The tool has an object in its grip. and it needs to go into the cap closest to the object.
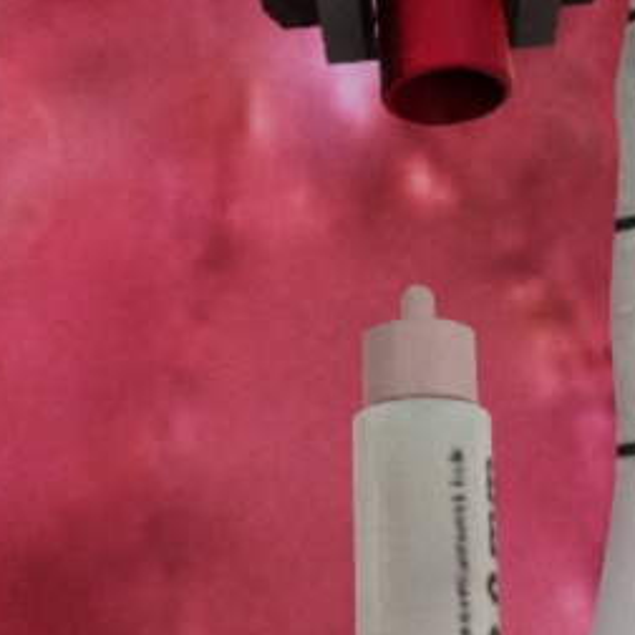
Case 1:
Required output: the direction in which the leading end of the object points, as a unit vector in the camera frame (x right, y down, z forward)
[-0.03, -0.94, 0.34]
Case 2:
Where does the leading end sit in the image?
[417, 285]
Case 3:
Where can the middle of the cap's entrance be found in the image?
[448, 97]
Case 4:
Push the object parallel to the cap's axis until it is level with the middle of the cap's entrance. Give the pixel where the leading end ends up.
[398, 84]
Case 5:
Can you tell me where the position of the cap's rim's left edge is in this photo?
[391, 102]
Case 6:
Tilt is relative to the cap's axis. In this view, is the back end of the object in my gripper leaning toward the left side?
Yes
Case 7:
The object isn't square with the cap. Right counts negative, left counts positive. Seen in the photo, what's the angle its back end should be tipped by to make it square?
-3°
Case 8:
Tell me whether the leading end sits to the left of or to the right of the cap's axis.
left
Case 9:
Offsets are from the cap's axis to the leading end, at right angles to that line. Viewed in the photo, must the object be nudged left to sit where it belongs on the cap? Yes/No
No
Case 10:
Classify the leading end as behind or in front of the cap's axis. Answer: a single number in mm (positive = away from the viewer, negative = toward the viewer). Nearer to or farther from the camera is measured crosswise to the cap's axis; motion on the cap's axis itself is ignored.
-4.4
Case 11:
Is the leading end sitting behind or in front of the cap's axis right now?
in front
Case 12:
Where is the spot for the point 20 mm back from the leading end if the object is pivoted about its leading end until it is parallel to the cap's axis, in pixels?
[432, 456]
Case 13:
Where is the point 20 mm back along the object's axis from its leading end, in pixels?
[422, 458]
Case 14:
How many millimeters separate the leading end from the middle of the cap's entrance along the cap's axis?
25.9 mm
